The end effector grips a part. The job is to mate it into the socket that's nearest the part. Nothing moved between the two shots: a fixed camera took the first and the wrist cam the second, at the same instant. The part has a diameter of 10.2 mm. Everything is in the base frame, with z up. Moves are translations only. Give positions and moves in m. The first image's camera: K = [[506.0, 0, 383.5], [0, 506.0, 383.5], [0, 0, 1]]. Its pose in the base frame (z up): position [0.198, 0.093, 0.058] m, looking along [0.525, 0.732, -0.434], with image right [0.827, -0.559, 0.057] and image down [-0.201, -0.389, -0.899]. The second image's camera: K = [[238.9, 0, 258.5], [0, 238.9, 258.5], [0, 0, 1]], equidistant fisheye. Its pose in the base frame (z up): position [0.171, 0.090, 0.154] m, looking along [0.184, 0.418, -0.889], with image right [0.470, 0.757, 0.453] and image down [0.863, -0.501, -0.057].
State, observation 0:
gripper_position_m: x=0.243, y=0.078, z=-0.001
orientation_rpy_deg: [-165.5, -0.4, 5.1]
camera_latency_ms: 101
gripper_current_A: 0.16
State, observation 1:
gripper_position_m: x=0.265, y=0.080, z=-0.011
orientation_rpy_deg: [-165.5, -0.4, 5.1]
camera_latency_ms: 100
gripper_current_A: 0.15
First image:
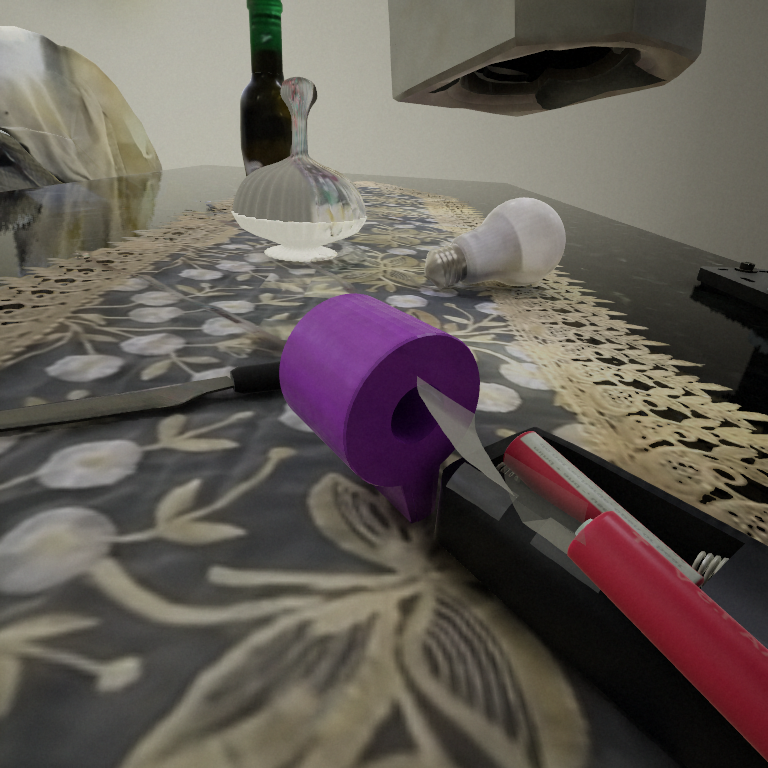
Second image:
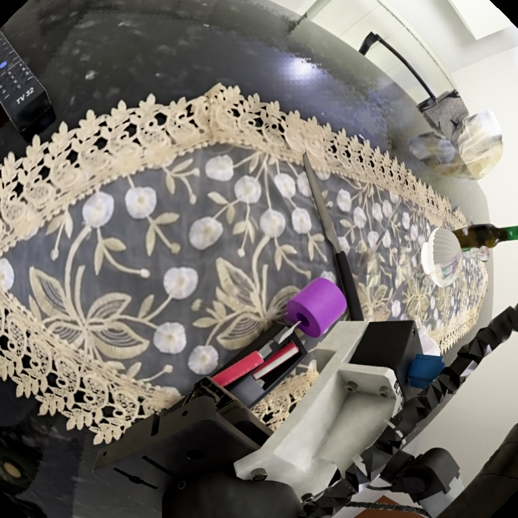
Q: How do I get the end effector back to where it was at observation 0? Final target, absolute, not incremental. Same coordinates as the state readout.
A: x=0.243, y=0.078, z=-0.001
